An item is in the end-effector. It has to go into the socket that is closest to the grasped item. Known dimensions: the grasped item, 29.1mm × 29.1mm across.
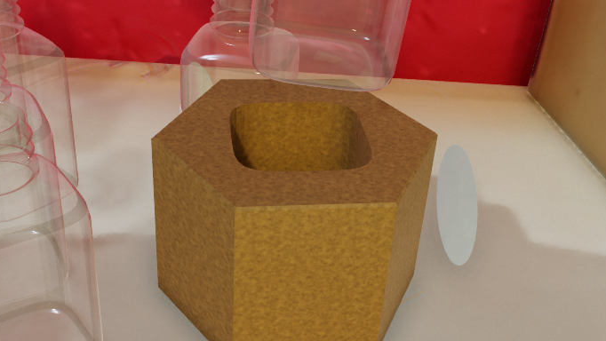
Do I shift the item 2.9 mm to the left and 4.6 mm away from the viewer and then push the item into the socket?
Not yet. Swing the item's back end 4.9° to the left, pivoting on its bottom. Twist it 5.6° anticlockwise, as seen from its back end. Then make that move, and push it straight in.
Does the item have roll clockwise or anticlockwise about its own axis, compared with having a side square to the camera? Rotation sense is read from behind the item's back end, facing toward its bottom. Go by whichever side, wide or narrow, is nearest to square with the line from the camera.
Anticlockwise
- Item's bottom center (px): (318, 60)
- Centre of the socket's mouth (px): (299, 134)
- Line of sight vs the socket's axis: 60.1°
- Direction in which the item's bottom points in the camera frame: [-0.17, 0.82, 0.55]
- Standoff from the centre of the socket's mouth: 20.3 mm
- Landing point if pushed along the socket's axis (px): (311, 145)
